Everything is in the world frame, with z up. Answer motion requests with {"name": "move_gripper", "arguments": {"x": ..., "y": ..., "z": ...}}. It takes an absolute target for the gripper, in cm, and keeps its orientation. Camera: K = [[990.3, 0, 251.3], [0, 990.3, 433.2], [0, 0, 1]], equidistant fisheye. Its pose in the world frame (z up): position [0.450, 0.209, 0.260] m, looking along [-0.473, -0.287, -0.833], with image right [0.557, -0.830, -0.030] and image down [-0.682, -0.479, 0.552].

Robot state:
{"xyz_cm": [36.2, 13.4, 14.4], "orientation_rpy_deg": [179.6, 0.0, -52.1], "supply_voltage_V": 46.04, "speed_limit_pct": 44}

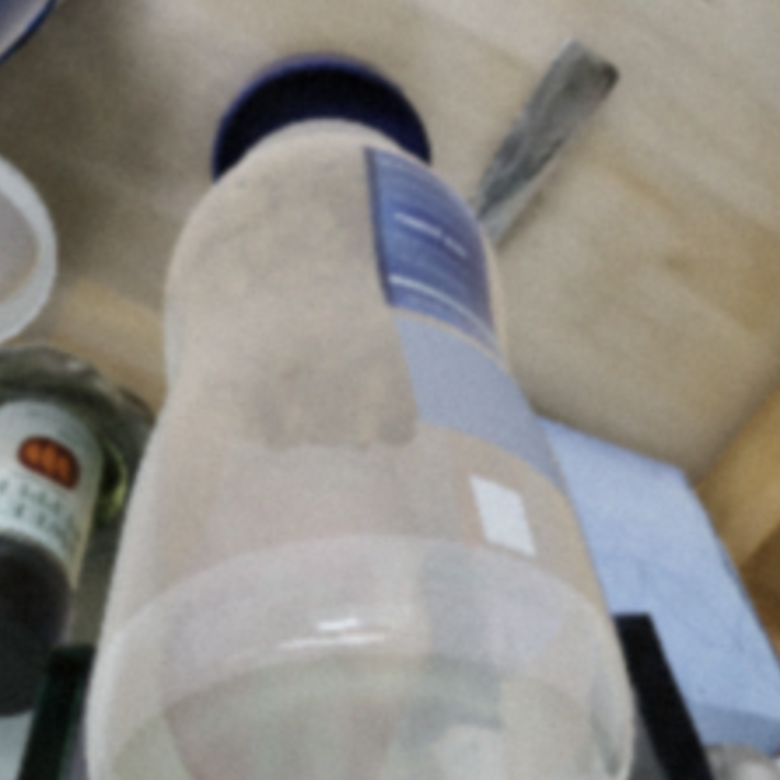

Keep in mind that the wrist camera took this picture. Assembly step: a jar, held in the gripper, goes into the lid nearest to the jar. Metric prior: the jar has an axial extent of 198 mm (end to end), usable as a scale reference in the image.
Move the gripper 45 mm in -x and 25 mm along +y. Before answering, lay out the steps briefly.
Now at [36.2, 13.4, 14.4]
Move by [-4.5, 2.5, 0.0]
x: 36.2 - 4.5 = 31.7
y: 13.4 + 2.5 = 15.9
z: 14.4 + 0.0 = 14.4
Answer: {"name": "move_gripper", "arguments": {"x": 31.7, "y": 15.9, "z": 14.4}}
